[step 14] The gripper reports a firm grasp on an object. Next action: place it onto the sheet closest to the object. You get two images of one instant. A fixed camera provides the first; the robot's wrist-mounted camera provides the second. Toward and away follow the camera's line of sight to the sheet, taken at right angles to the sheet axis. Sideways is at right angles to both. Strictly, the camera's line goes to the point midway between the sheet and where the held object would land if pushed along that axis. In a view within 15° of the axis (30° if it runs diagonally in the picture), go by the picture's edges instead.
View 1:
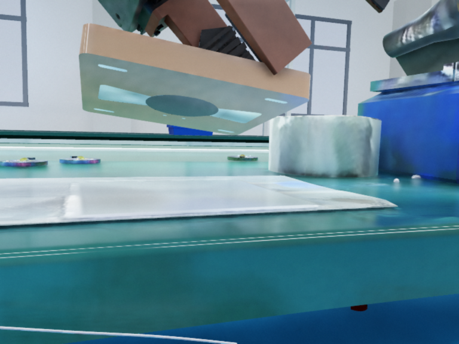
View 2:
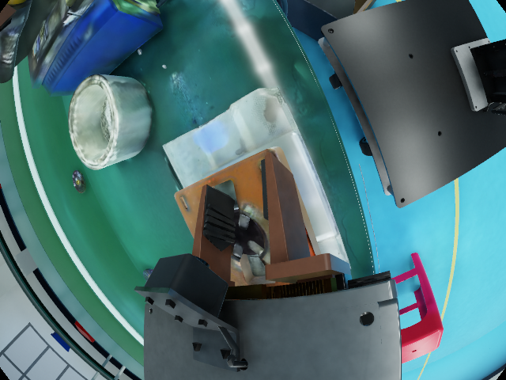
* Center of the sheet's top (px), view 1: [170, 189]
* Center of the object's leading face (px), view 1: [181, 105]
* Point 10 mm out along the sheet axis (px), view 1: [170, 172]
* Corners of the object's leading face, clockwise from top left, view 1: [78, 51], [312, 99], [237, 136], [81, 110]
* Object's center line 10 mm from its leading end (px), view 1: [182, 88]
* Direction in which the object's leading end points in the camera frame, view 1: [-0.08, 0.99, -0.13]
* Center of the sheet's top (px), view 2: [258, 212]
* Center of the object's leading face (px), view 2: [248, 231]
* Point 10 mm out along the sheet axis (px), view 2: [256, 216]
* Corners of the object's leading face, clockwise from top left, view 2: [181, 188], [280, 144], [328, 276], [228, 285]
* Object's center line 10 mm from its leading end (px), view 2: [243, 236]
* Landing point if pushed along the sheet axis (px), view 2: [259, 207]
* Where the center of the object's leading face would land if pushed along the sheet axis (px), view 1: [180, 190]
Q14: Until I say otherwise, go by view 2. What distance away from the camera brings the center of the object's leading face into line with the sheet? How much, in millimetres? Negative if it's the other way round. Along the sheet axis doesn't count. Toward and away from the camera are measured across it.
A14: 6.5
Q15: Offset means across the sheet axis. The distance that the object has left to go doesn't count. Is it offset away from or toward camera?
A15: Toward
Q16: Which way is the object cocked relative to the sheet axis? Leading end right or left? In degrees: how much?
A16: 13° right
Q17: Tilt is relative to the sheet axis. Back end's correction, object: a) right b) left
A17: a
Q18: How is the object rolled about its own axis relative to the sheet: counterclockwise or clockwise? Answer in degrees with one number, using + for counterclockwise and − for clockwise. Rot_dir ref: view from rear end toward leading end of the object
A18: -1
